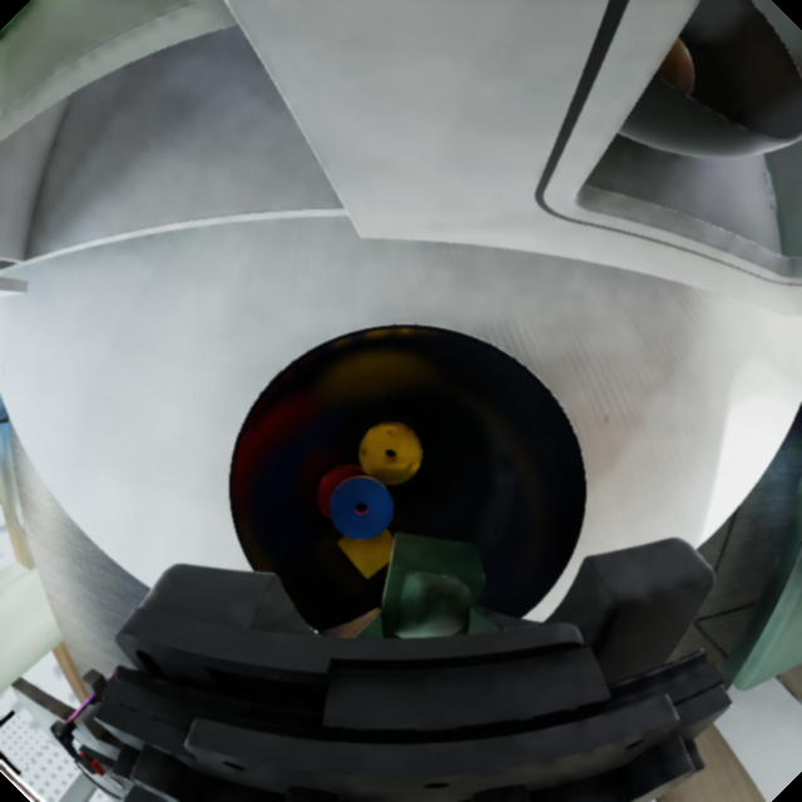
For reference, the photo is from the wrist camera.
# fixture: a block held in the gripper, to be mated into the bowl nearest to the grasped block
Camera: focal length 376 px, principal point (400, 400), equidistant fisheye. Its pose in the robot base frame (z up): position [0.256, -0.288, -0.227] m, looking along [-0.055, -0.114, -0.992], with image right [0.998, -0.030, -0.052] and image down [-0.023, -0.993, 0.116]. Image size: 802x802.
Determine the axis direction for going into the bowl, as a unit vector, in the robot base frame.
[0.00, 0.00, -1.00]
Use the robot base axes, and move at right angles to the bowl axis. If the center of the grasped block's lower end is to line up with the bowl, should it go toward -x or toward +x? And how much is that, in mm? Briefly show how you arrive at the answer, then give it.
Move to the right ≈ -11.6 mm, along [1.00, -0.04, 0.00]
Move further from the camera ≈ -26.0 mm, along [-0.04, -1.00, 0.00]
x: -11.6 × 1.0 + -26.0 × -0.04 = -10.6 mm
Answer: -x, 10.6 mm
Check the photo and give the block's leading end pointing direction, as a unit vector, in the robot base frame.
[0.00, -0.01, -1.00]
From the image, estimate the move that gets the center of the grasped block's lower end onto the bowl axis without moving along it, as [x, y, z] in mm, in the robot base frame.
[-10.5, 26.4, 0.0]
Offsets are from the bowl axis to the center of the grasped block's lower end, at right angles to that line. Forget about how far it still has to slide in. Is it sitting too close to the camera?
No
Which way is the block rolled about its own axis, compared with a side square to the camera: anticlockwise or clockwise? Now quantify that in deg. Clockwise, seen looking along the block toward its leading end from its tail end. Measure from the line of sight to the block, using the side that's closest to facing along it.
Clockwise, 12°
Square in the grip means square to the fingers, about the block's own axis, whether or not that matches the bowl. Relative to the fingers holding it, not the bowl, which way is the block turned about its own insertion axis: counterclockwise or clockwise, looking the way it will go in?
Clockwise
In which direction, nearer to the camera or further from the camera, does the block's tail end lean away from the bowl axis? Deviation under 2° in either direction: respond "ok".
ok
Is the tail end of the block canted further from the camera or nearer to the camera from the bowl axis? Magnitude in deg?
Nearer, 1°
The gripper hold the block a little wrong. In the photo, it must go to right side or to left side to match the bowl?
Left side
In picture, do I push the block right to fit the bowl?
No
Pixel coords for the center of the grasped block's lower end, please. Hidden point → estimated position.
(428, 572)
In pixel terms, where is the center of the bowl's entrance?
(404, 520)
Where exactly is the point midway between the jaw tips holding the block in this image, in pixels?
(422, 614)
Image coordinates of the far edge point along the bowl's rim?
(401, 653)
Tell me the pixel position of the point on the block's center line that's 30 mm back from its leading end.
(428, 610)
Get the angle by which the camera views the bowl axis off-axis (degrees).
25°
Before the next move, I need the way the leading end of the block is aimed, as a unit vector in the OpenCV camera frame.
[0.05, -0.10, 0.99]
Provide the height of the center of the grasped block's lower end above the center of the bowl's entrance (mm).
2.6 mm
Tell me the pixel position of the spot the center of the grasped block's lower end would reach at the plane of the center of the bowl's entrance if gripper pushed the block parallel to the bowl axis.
(428, 569)
